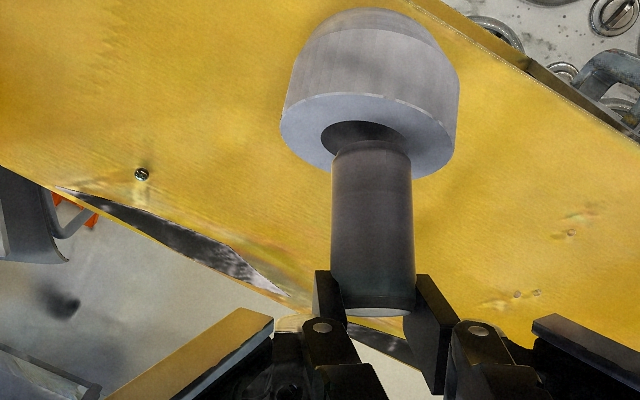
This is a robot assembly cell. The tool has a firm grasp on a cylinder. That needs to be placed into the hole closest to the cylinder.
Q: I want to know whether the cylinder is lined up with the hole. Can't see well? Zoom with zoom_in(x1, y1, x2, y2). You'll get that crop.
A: zoom_in(210, 0, 520, 310)
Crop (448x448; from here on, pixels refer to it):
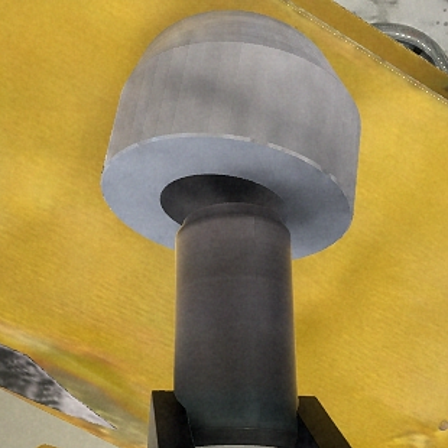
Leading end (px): [232, 224]
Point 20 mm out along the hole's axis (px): [211, 282]

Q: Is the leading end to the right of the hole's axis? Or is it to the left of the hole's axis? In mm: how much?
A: 3 mm right

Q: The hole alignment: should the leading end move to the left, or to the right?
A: Left
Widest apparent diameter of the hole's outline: 130 px
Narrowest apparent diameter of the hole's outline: 63 px
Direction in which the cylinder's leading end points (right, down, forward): [0.02, -0.94, 0.33]
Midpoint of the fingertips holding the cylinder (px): [230, 425]
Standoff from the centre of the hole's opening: 5 mm

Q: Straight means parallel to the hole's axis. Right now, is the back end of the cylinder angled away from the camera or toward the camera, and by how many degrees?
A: Away from the camera, 3 degrees

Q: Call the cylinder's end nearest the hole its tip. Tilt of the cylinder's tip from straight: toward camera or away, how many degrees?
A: Toward, 3°
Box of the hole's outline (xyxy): [160, 174, 288, 239]
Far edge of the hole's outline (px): [219, 237]
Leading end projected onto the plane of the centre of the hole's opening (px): [235, 205]

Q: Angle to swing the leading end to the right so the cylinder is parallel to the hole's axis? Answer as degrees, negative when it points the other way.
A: 9

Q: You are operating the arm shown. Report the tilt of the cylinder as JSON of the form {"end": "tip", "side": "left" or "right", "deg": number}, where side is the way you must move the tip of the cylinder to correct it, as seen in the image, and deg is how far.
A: {"end": "tip", "side": "right", "deg": 9}
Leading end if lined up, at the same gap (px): [220, 227]
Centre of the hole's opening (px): [223, 209]
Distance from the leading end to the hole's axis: 4 mm
